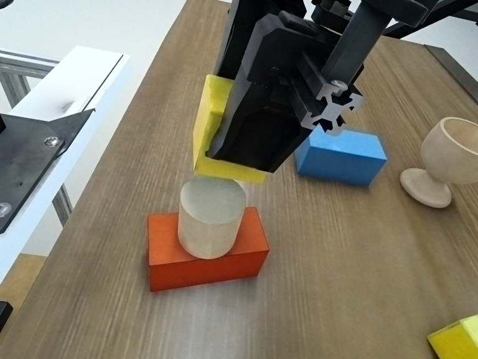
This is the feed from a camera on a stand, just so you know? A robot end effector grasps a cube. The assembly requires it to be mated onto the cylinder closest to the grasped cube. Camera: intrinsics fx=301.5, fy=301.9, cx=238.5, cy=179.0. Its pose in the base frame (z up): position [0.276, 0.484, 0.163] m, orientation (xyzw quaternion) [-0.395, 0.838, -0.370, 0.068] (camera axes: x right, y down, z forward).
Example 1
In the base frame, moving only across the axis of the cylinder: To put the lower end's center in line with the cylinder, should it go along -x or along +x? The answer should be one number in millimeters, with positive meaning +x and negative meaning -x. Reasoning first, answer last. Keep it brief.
Move right ≈ -1.9 mm, along [-0.76, -0.65, 0.00]
Move farther from the camera ≈ -11.5 mm, along [0.65, -0.76, 0.00]
x: -1.9 × -0.76 + -11.5 × 0.65 = -6.0 mm
=> -6.0

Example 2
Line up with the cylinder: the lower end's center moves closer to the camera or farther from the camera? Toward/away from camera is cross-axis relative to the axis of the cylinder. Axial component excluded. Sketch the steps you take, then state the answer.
Lower end at (225, 157), cylinder at (213, 196)
Gap along the axis ≈ 14.3 mm
Pushed straight on, it lands at (221, 178)
Its miss has a component of 18.6 px farther from the camera
Scale that way ≈ 1.62 px/mm
Offset = 18.6 / 1.62 = 11.5 mm
=> Closer

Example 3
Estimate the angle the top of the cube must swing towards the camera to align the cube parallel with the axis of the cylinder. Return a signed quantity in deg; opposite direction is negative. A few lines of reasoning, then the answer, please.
If it were straight, the cube would be seen about 48° from end-on
It's seen about 54° from end-on
Its top leans 54 - 48 = 6° farther from the camera, so its lower end points closer to the camera
=> 6

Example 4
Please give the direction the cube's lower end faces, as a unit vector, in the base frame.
[0.02, 0.15, -0.99]

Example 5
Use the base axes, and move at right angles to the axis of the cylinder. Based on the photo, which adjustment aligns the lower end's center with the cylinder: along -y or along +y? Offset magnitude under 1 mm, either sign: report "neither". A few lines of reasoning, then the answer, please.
Move right ≈ -1.9 mm, along [-0.76, -0.65, 0.00]
Move farther from the camera ≈ -11.5 mm, along [0.65, -0.76, 0.00]
y: -1.9 × -0.65 + -11.5 × -0.76 = 10.0 mm
=> +y

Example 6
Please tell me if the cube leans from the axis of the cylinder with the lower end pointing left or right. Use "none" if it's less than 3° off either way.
Left

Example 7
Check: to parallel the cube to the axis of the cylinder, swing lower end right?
Yes

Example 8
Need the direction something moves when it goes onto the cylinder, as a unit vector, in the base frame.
[0.00, 0.00, -1.00]

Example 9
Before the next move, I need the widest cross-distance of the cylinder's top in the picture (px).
67

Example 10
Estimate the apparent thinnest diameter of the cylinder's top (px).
51

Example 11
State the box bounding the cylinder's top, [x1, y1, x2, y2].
[180, 172, 246, 224]

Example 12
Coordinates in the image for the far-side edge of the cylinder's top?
(218, 173)

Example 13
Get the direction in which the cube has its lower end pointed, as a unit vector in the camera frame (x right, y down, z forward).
[-0.29, 0.72, 0.63]

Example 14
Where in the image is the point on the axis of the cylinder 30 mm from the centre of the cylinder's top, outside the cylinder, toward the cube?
(223, 145)

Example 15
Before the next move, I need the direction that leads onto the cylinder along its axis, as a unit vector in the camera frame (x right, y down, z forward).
[-0.18, 0.67, 0.72]
